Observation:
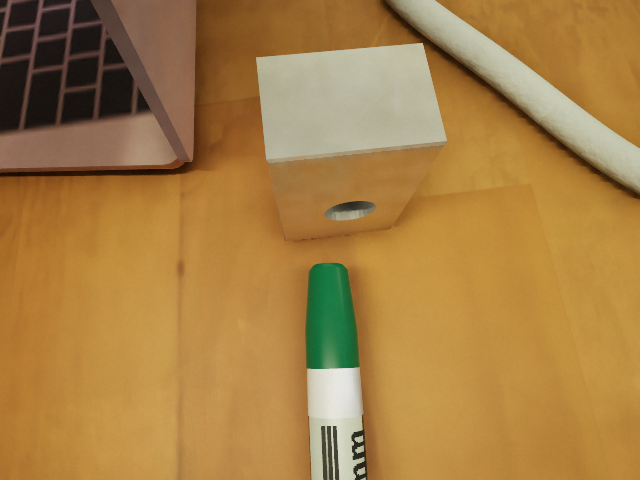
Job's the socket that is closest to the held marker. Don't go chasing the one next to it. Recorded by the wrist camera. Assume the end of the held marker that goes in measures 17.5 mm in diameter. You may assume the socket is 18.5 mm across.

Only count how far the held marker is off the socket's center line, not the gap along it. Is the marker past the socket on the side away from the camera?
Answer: Yes
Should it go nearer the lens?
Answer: Yes
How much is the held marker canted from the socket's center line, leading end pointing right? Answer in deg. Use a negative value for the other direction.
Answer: 6
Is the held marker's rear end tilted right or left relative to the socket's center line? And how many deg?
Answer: left, 6°
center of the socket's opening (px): [350, 211]
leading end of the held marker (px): [328, 266]
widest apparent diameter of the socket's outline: 53 px
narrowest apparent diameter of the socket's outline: 18 px
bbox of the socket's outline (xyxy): [324, 201, 376, 220]
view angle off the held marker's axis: 78°
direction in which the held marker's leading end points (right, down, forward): [-0.03, -0.96, 0.28]
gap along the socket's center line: 17.5 mm
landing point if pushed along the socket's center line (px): [321, 219]
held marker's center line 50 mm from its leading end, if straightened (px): [349, 419]
